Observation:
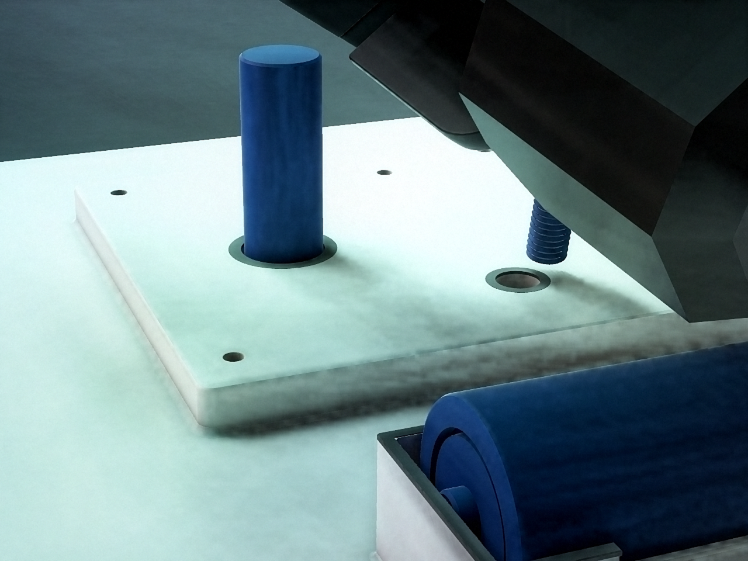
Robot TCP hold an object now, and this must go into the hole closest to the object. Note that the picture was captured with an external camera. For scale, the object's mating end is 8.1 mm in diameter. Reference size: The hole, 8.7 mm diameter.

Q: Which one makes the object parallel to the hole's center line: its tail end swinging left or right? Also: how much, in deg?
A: left, 5.6°
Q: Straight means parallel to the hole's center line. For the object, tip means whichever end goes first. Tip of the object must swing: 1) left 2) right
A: 2
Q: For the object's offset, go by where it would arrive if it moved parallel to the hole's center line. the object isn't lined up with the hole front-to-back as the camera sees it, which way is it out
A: back, away from the camera
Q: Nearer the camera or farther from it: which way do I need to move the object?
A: Nearer the camera.
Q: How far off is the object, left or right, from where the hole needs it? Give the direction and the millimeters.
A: 5.2 mm right
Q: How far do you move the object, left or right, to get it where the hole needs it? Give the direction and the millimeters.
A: 5.2 mm left
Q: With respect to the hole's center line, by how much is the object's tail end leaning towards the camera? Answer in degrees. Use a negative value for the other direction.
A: +9.7
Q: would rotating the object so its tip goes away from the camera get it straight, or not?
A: no
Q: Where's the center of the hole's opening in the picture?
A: (517, 279)
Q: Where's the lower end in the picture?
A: (546, 253)
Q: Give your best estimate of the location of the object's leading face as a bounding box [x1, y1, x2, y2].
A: [525, 242, 566, 265]
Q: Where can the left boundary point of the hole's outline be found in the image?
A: (495, 278)
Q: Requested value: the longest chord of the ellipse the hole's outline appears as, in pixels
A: 45 px
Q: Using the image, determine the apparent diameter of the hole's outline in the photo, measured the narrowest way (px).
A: 17 px
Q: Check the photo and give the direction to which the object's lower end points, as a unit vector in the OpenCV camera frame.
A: [-0.08, 0.83, 0.55]
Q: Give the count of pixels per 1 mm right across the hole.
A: 5.2
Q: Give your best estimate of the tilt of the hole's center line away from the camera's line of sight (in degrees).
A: 67.3°
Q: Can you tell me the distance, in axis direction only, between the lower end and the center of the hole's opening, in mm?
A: 4.3 mm
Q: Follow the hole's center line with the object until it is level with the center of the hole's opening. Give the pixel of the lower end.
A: (545, 273)
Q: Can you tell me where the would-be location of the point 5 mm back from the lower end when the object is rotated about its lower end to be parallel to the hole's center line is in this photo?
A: (547, 229)
